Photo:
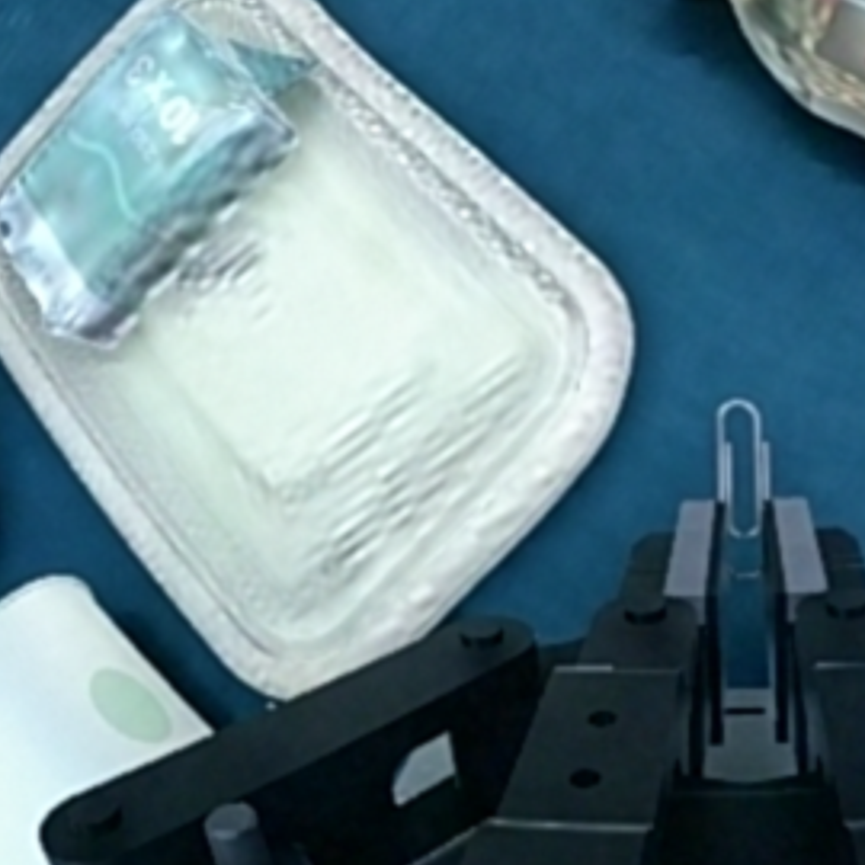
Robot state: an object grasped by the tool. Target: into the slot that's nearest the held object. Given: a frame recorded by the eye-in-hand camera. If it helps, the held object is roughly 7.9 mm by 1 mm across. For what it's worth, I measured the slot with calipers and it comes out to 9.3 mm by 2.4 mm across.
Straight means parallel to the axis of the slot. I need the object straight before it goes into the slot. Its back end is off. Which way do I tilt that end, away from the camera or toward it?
Toward the camera.
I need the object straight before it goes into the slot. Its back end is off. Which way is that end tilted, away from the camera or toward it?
Away from the camera.
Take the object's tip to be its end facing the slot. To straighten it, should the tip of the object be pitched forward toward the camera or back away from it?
The tip should be pitched back away from the camera.
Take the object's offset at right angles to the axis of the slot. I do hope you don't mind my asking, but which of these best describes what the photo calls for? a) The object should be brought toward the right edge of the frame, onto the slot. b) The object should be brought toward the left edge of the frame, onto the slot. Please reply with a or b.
b
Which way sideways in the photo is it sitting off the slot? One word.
right
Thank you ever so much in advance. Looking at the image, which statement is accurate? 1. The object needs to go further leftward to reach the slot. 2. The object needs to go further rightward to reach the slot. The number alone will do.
1
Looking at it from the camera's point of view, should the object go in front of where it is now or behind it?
behind
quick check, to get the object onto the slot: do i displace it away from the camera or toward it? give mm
away from the camera, 4.6 mm
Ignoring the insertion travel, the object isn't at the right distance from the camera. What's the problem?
It's too close to the camera.
